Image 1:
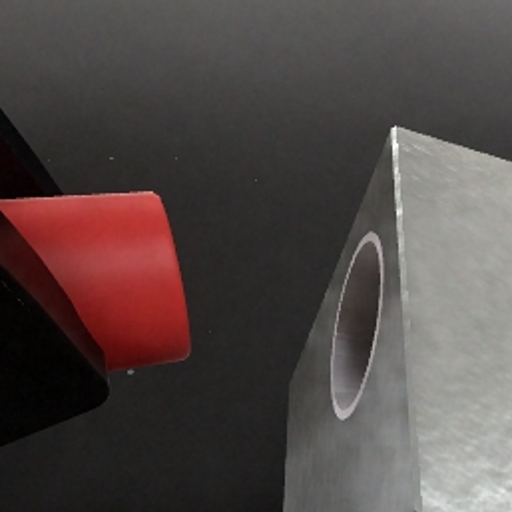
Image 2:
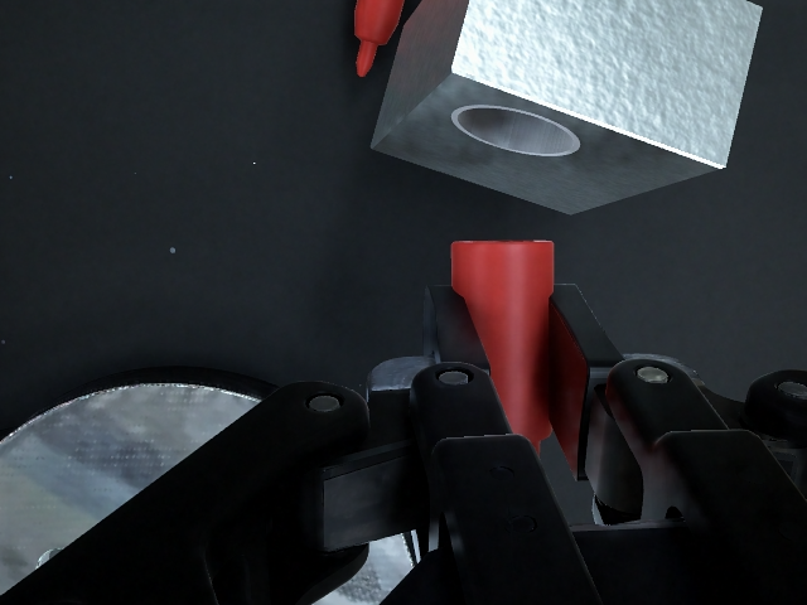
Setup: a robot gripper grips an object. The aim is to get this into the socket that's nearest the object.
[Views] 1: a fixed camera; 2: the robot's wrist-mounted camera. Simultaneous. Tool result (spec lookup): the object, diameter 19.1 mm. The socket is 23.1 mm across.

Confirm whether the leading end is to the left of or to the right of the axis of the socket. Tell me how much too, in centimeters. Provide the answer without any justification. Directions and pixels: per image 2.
Right, 0.3 cm
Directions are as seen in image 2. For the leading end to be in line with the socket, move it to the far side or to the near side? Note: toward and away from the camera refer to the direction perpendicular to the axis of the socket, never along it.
Far side
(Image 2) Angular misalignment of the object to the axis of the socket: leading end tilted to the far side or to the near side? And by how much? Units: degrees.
Near side, 12°
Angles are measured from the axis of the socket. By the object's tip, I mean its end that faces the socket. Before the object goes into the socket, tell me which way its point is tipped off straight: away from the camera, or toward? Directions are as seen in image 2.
Toward
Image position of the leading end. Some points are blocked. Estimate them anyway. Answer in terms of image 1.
x=172, y=277
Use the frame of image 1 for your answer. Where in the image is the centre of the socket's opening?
x=354, y=325
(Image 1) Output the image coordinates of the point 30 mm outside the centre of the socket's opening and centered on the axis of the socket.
x=98, y=282
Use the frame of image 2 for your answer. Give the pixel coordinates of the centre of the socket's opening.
x=515, y=131
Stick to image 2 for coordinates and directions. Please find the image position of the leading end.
x=502, y=241
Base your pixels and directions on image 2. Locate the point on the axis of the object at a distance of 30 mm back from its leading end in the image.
x=502, y=399
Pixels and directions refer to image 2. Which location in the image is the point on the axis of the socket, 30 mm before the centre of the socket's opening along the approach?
x=476, y=279
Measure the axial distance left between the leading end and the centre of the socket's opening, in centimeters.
2.2 cm
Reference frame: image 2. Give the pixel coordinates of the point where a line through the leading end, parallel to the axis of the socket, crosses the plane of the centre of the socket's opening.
x=531, y=128
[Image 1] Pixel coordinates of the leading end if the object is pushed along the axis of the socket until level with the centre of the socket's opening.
x=365, y=311
